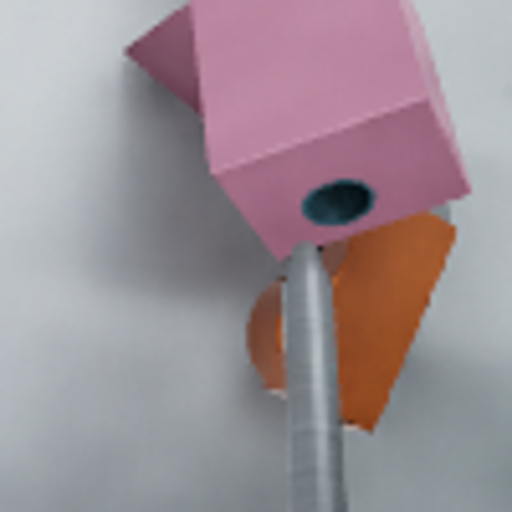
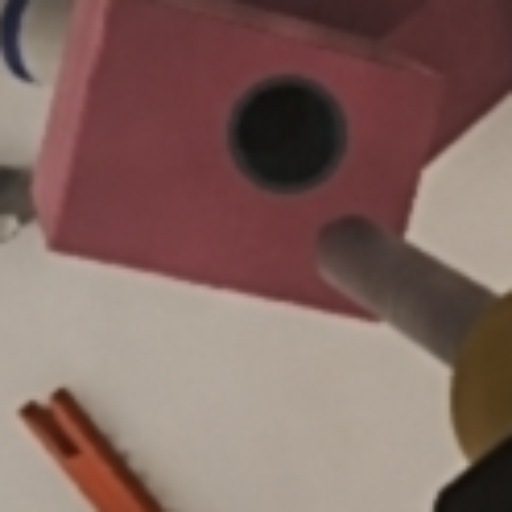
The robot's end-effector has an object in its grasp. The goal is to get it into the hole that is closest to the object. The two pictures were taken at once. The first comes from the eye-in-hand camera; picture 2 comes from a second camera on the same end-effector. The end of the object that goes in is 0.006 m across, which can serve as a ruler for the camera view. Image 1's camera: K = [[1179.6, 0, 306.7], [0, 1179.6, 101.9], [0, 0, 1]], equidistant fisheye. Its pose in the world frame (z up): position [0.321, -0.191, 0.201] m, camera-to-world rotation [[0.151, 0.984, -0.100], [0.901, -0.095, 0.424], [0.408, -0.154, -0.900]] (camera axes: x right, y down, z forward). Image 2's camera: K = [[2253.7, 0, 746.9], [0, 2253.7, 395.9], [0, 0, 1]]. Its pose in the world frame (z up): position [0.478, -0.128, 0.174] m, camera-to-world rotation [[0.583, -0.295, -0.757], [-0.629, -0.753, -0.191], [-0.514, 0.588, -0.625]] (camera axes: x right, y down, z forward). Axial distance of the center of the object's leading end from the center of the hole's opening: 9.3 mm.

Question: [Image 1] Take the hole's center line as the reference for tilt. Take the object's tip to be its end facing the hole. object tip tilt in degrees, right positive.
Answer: 6
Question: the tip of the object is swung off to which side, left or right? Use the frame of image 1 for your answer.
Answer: right
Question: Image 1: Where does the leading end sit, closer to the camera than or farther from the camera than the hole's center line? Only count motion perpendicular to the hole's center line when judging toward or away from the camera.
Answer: closer
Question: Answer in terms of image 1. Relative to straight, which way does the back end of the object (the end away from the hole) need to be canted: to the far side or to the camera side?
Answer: Camera side
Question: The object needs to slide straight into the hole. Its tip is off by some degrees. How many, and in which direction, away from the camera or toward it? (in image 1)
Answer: 3 degrees, toward the camera.
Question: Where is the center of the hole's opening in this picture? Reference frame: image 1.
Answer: x=338, y=203
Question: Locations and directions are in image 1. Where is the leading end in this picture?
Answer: x=304, y=245
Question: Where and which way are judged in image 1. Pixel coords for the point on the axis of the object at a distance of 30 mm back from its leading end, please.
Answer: x=317, y=478
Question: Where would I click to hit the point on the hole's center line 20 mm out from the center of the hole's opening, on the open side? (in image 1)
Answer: x=365, y=334
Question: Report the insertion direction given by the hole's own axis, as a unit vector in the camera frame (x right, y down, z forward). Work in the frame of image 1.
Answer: [-0.14, -0.73, 0.66]
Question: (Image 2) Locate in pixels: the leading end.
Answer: x=330, y=239
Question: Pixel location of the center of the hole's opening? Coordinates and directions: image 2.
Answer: x=287, y=134
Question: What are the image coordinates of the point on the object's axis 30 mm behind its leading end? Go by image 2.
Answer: x=452, y=317
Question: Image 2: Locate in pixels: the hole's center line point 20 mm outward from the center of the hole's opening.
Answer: x=327, y=172
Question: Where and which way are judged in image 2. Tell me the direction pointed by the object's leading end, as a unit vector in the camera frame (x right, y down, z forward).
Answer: [-0.44, -0.24, 0.86]
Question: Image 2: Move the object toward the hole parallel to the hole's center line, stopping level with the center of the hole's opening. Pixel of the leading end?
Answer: x=312, y=219
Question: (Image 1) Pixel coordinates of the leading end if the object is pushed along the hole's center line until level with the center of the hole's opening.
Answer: x=294, y=186
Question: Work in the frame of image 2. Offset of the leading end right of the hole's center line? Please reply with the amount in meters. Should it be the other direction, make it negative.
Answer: +0.0017
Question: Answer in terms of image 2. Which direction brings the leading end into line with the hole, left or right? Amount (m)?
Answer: left, 0.0017 m
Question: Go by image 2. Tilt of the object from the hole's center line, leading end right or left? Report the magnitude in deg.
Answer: left, 7°
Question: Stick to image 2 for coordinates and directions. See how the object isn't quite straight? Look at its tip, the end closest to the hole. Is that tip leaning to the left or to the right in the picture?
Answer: Left
